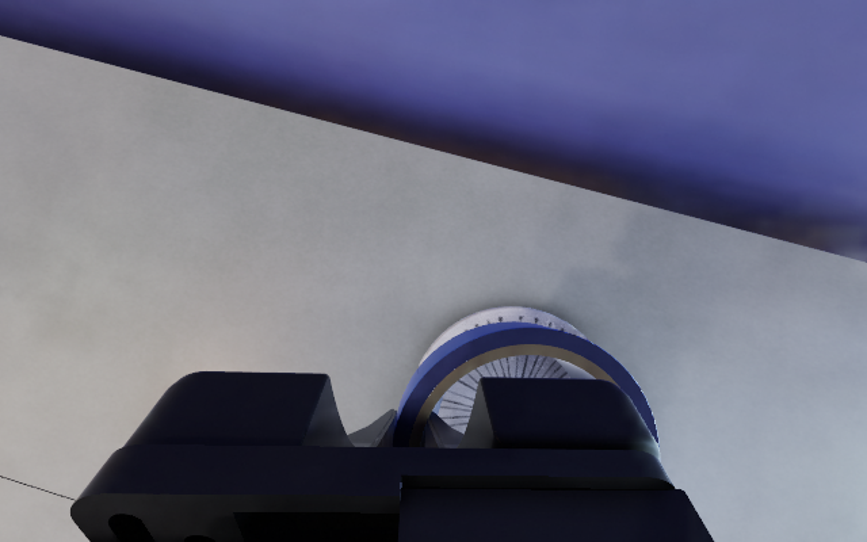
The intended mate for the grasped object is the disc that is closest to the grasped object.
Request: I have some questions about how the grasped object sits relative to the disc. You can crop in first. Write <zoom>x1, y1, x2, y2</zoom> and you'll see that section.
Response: <zoom>320, 122, 740, 542</zoom>
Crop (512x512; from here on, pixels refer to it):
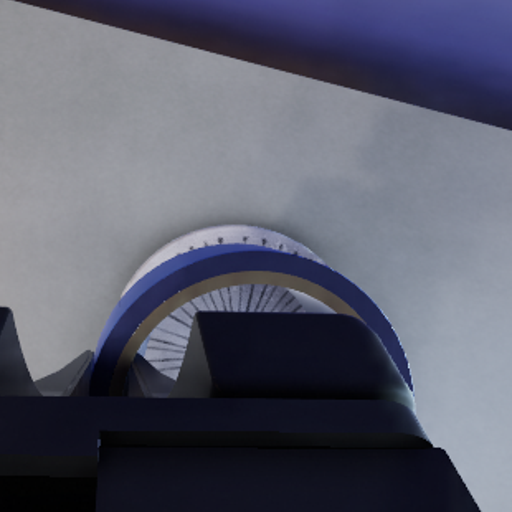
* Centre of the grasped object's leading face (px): (233, 380)
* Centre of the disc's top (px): (238, 357)
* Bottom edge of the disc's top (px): (242, 501)
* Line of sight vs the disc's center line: 17 deg
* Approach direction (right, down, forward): [0.01, 0.14, 0.99]
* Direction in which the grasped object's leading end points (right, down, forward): [-0.06, 0.05, 1.00]
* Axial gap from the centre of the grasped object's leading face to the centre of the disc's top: 21.3 mm
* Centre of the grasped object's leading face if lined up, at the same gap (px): (250, 371)
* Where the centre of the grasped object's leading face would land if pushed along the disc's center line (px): (222, 365)

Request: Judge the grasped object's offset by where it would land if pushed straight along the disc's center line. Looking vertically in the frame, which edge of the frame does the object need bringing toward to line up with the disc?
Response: The top edge

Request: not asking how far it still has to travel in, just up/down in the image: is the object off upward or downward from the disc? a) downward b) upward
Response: a

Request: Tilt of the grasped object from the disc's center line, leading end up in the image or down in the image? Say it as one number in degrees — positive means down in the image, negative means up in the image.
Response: -5

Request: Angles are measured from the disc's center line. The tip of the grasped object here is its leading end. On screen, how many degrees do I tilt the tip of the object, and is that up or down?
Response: 5°, down

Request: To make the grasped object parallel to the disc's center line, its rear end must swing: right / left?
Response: Left

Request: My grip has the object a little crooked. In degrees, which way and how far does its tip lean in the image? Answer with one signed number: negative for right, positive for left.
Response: 4°

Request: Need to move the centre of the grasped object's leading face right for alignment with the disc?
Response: Yes

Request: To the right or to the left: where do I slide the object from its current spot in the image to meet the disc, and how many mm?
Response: To the right, 6.1 mm
